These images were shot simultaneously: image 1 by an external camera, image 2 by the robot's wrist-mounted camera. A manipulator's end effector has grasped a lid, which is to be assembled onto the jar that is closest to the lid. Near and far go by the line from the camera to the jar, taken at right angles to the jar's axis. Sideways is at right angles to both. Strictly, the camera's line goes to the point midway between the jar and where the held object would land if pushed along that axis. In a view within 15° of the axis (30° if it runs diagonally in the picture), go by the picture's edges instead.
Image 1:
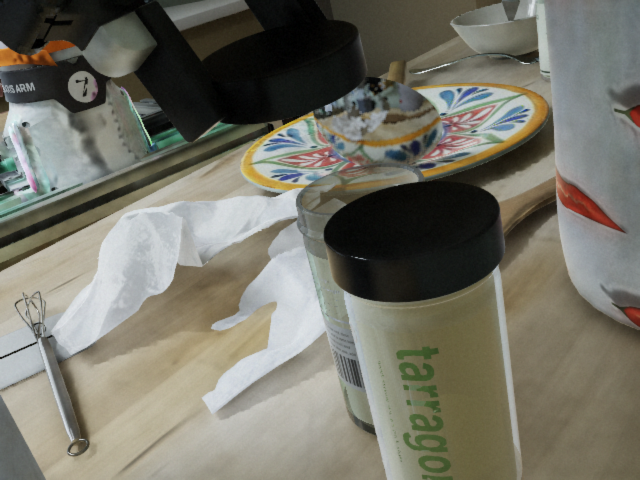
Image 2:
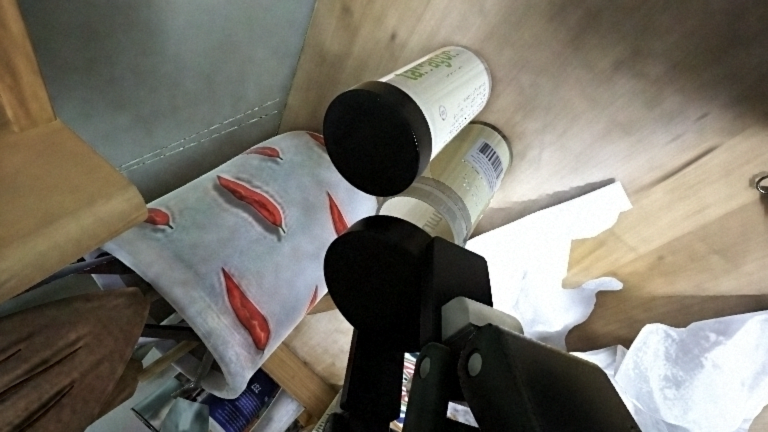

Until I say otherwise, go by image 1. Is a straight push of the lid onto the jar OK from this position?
Not yet. Swing the lid's tail end 7° further from the camera, pivoting on its leading end. Shift the lid 16.5 mm to the right and 12.1 mm further from the camera. Then slide it straight on.
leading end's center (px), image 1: [286, 88]
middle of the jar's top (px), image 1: [358, 186]
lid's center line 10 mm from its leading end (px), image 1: [277, 57]
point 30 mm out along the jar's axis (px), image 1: [341, 105]
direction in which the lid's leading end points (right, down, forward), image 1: [0.23, 0.82, 0.53]
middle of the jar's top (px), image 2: [413, 234]
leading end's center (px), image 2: [396, 276]
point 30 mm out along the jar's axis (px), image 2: [383, 271]
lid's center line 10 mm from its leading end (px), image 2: [383, 291]
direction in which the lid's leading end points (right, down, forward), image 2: [0.51, -0.42, 0.75]
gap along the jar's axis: 42.4 mm
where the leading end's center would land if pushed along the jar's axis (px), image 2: [441, 217]
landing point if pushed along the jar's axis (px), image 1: [315, 209]
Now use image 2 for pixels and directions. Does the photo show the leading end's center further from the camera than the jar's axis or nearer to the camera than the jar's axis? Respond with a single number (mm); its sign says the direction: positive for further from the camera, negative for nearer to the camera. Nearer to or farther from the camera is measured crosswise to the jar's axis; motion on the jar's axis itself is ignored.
-19.8
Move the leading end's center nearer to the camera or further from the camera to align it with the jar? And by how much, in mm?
19.8 mm further
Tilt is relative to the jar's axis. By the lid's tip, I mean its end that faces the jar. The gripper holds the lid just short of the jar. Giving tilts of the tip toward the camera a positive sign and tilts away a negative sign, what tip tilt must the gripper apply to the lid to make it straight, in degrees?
+7°
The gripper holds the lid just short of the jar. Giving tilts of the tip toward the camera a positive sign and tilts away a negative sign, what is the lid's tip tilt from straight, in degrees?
-7°
